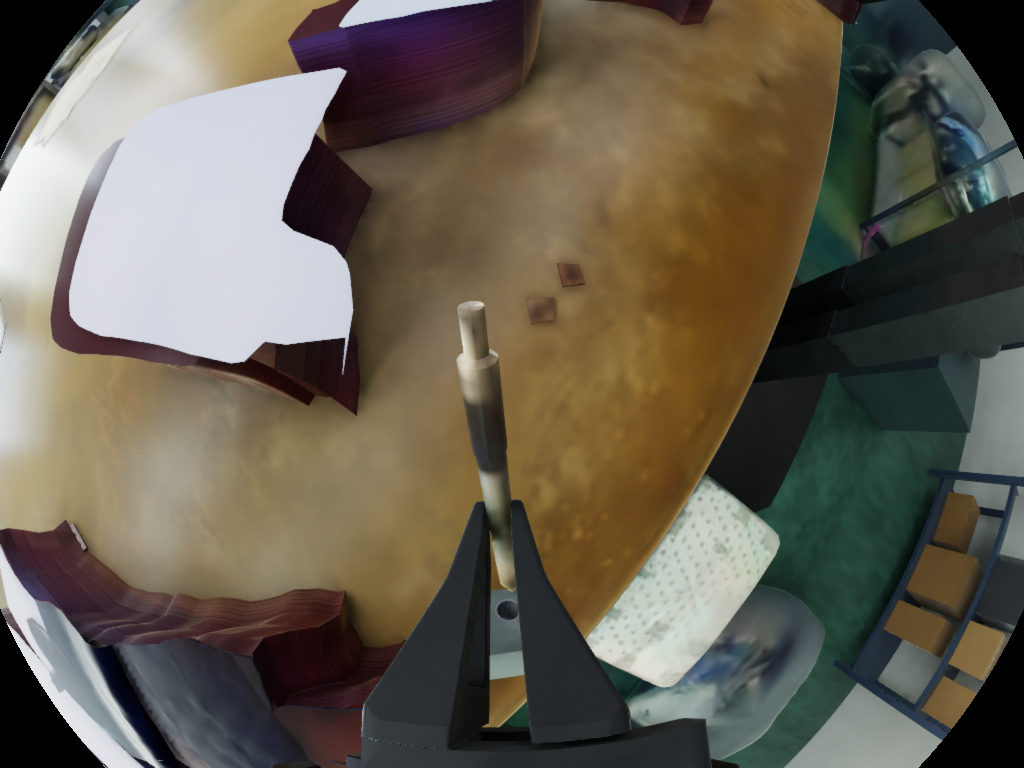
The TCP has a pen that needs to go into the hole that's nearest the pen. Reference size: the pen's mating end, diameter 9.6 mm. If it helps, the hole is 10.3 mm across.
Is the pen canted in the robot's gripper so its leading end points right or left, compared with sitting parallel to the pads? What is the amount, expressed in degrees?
0 degrees

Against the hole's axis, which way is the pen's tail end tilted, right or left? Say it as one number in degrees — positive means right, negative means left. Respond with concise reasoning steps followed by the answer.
Leading end at (512, 591)
50 mm back along its center line: (503, 536)
If it were straight, that would be at (519, 526)
The difference has a component of 14.4 px left
At about 2.72 px/mm, that's 14.4 / 2.72 = 5.3 mm
Its tail end leans asin(5.3 / 50) = 6° that way, so its leading end points right
So: -6

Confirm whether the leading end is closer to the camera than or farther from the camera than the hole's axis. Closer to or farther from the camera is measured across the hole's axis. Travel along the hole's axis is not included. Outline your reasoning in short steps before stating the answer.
Leading end at (512, 591), hole at (508, 610)
Gap along the axis ≈ 0.8 mm
Pushed straight in, it lands at (512, 592)
Its miss has a component of 18.3 px farther from the camera
Scale that way ≈ 1.82 px/mm
Offset = 18.3 / 1.82 = 10.1 mm
So: Farther

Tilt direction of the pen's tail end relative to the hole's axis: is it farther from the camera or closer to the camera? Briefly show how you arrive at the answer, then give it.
If it were straight, the pen would be seen about 30° from end-on
It's seen about 24° from end-on
Its tail end leans 30 - 24 = 6° closer to the camera, so its leading end points farther from the camera
So: Closer
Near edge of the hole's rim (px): (507, 619)
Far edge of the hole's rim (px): (509, 600)
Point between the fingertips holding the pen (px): (499, 508)
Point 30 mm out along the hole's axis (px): (511, 577)
